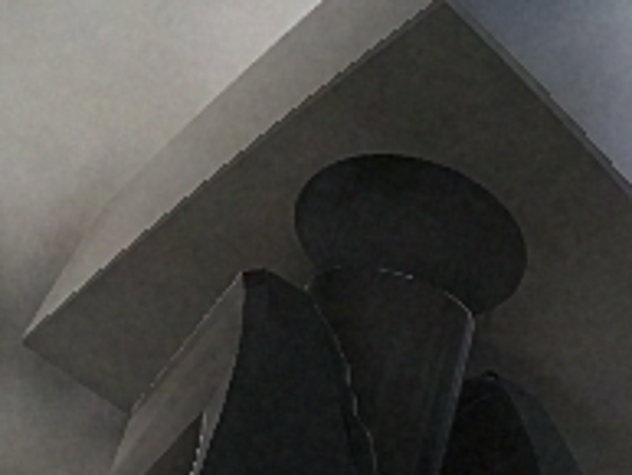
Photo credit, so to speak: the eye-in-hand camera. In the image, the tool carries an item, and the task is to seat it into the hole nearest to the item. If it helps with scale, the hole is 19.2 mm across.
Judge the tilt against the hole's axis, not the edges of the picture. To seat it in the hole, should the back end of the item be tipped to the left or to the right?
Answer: left

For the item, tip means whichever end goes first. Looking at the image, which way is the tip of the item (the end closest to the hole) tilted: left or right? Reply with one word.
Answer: left

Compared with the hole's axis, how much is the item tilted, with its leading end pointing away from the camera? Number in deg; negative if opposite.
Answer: -11

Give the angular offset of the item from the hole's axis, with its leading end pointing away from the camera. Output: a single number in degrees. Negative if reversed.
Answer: -11

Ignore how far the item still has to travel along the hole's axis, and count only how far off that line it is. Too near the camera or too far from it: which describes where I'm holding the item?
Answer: Too far from it.

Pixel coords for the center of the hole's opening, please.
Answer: (407, 245)

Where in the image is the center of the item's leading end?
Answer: (390, 309)

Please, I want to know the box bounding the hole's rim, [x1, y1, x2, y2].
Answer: [294, 154, 526, 320]

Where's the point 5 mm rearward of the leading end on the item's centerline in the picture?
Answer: (375, 364)

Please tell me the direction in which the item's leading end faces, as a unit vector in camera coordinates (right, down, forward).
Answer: [0.27, -0.87, 0.42]

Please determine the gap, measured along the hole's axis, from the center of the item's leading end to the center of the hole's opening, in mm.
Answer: 3.1 mm

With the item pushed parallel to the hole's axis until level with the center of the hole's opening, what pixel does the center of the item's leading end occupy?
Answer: (399, 282)
